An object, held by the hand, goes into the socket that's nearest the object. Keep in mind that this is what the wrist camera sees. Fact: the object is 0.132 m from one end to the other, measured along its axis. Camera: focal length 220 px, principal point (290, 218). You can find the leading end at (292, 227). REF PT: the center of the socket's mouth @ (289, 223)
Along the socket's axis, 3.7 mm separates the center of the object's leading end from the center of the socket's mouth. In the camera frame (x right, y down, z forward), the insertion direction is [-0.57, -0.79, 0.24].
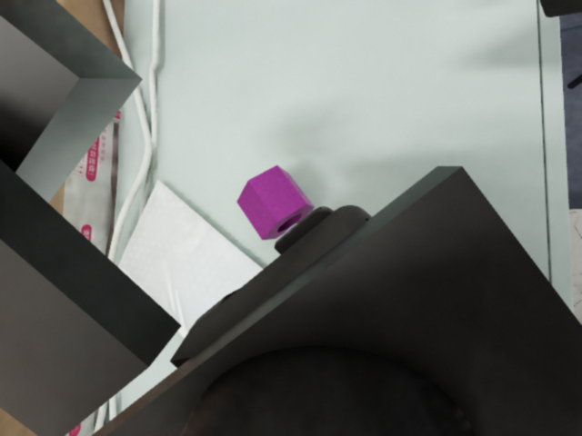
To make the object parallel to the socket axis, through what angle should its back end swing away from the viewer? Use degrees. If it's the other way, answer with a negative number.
7
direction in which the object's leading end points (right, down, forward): [-0.55, -0.76, 0.36]
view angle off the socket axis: 77°
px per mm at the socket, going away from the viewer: 0.3
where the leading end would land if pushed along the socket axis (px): (289, 223)
